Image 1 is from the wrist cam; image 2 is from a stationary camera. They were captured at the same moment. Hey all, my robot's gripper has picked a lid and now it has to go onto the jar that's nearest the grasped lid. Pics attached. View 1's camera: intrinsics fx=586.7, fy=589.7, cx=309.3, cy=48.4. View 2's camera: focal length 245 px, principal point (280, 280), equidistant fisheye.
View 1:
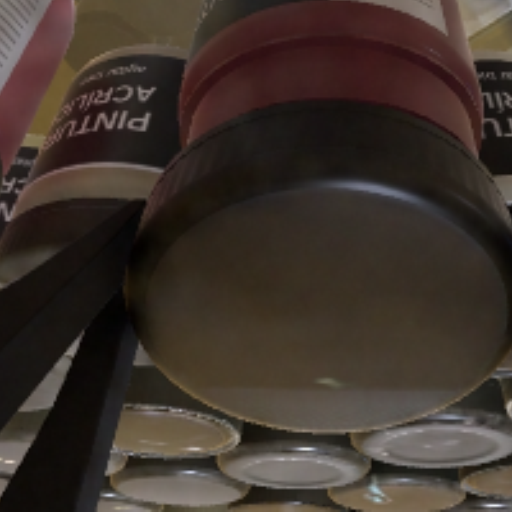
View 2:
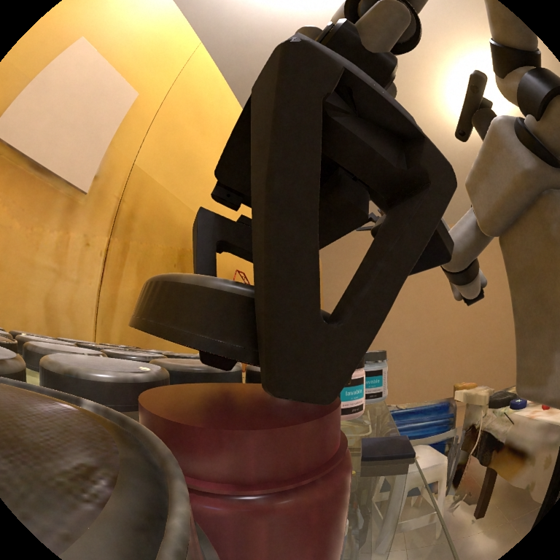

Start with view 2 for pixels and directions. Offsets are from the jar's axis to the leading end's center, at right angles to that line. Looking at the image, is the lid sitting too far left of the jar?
Yes
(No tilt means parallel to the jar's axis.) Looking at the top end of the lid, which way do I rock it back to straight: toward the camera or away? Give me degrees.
Toward the camera, 4°
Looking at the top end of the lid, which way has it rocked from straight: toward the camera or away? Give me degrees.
Away from the camera, 4°
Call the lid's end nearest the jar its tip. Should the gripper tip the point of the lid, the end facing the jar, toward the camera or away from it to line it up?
Away from it
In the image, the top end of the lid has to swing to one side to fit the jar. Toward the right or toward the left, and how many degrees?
Toward the left, 14°
